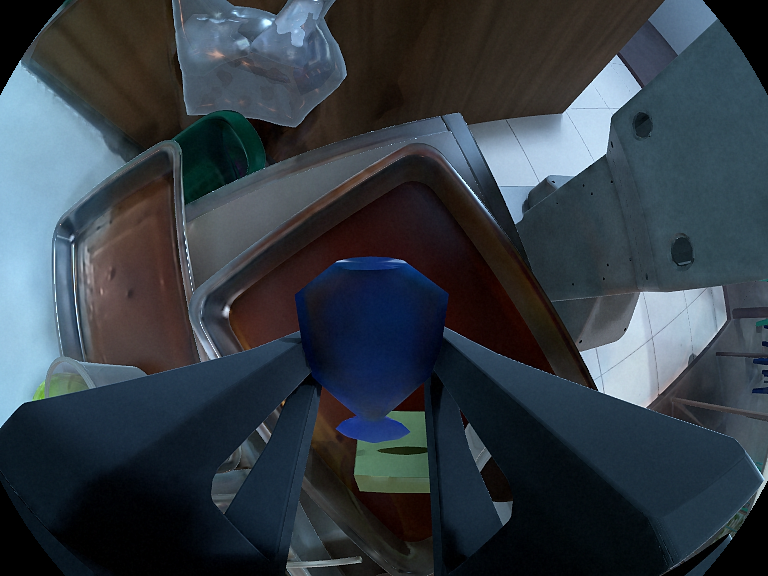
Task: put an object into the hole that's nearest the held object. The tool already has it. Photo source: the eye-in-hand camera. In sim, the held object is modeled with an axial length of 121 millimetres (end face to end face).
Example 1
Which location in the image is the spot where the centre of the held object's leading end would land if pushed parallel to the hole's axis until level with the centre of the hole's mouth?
[374, 456]
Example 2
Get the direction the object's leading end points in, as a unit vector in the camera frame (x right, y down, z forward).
[-0.03, 0.66, 0.76]
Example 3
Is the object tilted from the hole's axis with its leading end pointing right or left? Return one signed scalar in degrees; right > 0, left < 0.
-2
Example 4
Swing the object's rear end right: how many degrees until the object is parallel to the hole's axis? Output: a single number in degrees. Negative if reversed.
-2
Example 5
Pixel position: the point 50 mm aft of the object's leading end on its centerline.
[372, 412]
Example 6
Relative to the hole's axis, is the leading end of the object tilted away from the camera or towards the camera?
away
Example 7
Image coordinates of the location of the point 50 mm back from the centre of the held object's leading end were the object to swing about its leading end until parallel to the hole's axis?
[369, 392]
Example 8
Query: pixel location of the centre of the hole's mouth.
[406, 450]
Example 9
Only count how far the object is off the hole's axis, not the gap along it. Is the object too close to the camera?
Yes.
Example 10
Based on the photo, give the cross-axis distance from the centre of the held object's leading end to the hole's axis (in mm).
19 mm
